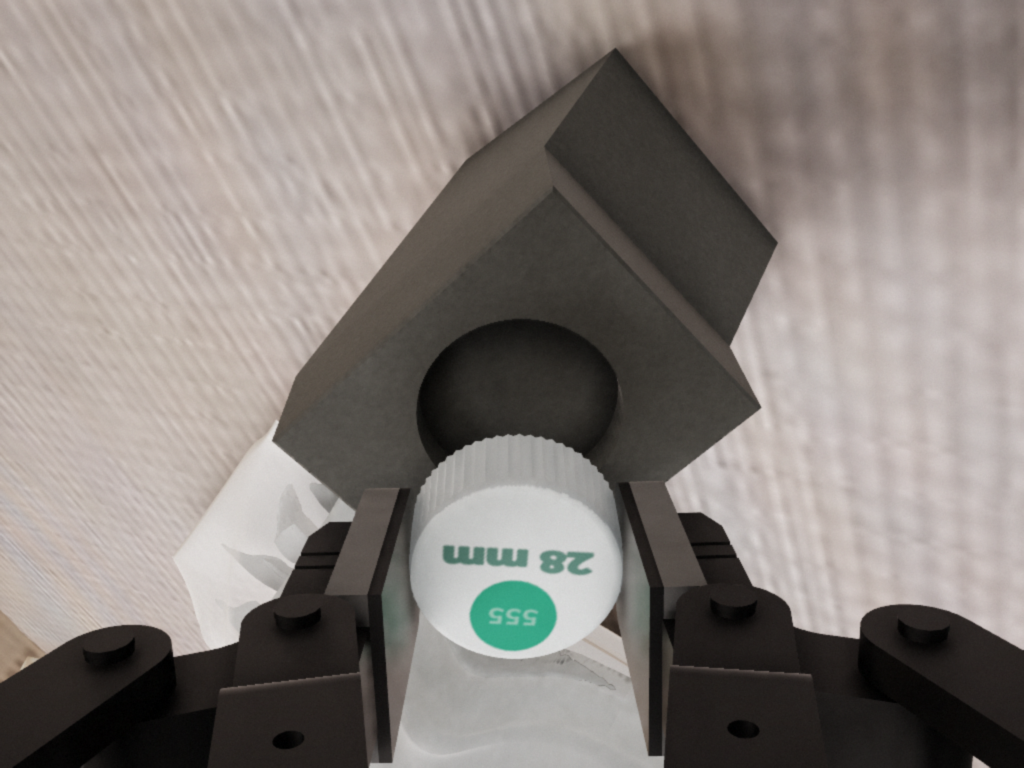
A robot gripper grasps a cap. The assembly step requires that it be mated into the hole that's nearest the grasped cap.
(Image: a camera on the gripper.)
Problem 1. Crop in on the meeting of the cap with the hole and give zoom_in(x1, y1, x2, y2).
zoom_in(290, 140, 830, 680)
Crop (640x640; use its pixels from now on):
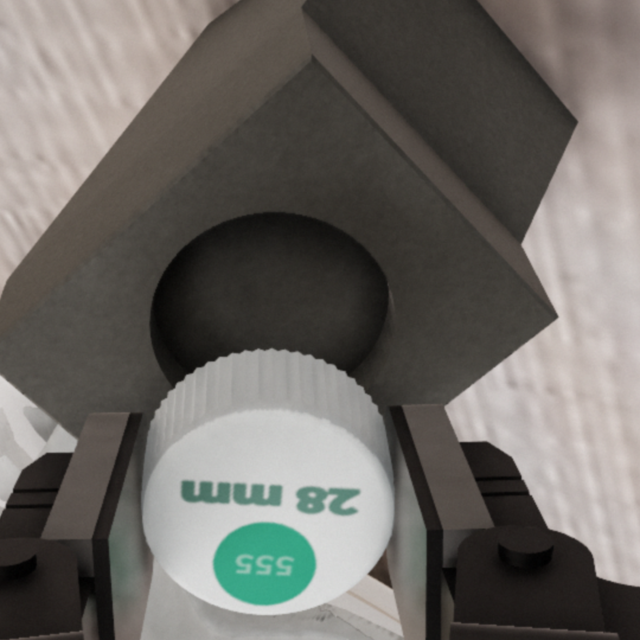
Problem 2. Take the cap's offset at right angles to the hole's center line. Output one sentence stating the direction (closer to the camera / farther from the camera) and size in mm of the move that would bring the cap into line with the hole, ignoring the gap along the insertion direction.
Move it 11.3 mm closer to the camera.
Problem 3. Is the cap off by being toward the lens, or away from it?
Away from the lens, 11.3 mm.
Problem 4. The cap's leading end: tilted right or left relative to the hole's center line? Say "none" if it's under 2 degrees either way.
none
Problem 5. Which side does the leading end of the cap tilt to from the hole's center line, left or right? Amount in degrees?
right, 0.7 degrees
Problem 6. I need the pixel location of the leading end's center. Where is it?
[267, 455]
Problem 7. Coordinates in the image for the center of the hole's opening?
[272, 326]
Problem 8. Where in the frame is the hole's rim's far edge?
[278, 431]
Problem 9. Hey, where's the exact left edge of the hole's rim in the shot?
[149, 333]
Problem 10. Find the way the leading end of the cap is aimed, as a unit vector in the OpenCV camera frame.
[-0.01, -0.43, 0.90]
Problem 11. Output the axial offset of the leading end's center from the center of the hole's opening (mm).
13.4 mm
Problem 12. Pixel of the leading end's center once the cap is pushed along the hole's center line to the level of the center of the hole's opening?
[264, 401]
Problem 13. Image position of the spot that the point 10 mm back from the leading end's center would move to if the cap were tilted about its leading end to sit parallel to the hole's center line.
[269, 500]
